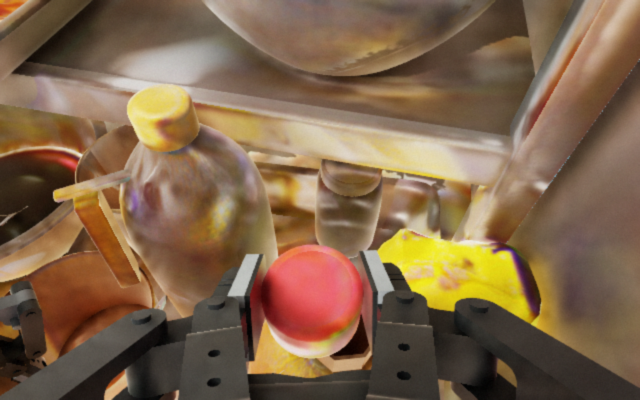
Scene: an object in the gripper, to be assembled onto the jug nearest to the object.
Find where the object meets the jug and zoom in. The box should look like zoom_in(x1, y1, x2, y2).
zoom_in(260, 180, 480, 400)
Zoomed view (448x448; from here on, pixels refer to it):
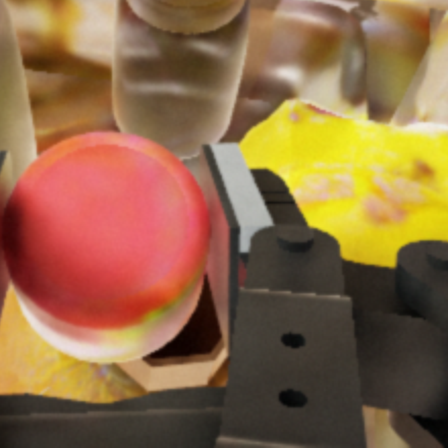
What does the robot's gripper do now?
Move the object 12.6 mm to the right. Then push it straight on.
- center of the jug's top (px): [172, 289]
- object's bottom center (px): [108, 267]
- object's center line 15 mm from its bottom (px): [107, 234]
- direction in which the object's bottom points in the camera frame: [0.00, 0.59, 0.80]
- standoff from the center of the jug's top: 6.2 mm
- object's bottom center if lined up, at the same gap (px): [174, 277]
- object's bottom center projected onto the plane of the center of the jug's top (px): [108, 279]
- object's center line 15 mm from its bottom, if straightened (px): [108, 233]
